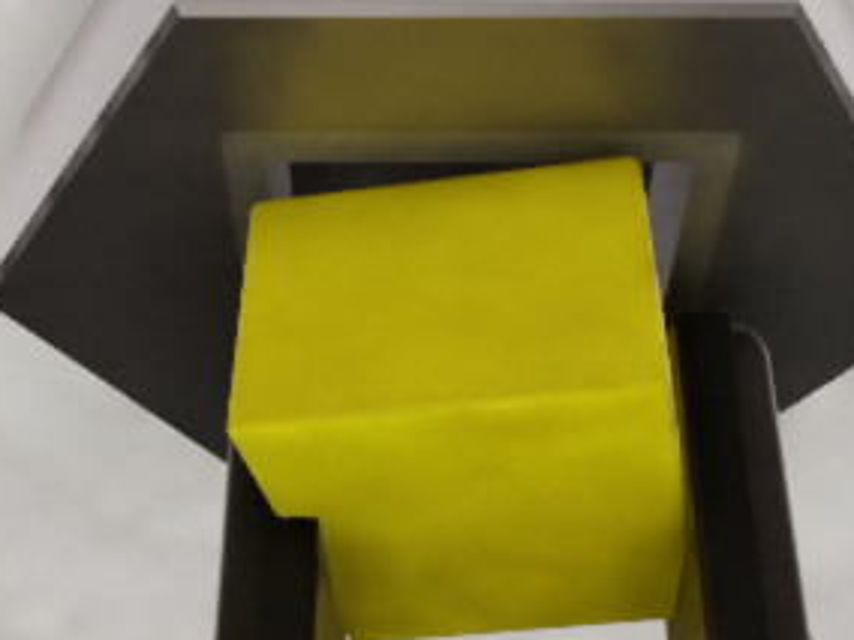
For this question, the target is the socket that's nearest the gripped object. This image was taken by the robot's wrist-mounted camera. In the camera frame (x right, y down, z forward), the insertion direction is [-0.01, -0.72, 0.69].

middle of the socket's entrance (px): (473, 302)
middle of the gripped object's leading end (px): (481, 309)
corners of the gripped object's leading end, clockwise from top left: (249, 197), (638, 149), (676, 402), (358, 434)
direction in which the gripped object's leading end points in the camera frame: [0.00, -0.70, 0.71]
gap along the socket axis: 1.9 mm
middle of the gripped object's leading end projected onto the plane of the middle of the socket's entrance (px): (480, 286)

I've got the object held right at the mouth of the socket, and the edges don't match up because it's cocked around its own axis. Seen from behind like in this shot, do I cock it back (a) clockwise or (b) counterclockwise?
a

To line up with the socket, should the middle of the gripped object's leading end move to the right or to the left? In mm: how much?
0.6 mm left

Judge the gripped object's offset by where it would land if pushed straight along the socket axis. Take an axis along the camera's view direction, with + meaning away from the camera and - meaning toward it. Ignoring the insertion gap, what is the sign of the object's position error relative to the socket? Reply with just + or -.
-

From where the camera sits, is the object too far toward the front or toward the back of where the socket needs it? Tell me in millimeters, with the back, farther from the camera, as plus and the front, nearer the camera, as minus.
-2.2 mm

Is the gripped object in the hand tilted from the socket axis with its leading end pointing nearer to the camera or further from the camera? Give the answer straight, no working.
further

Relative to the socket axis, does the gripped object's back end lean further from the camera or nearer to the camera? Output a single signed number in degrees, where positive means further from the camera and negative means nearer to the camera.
-2

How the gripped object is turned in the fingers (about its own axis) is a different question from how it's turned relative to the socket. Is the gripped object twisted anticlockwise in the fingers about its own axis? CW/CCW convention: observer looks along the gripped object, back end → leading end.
yes
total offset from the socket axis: 2.2 mm
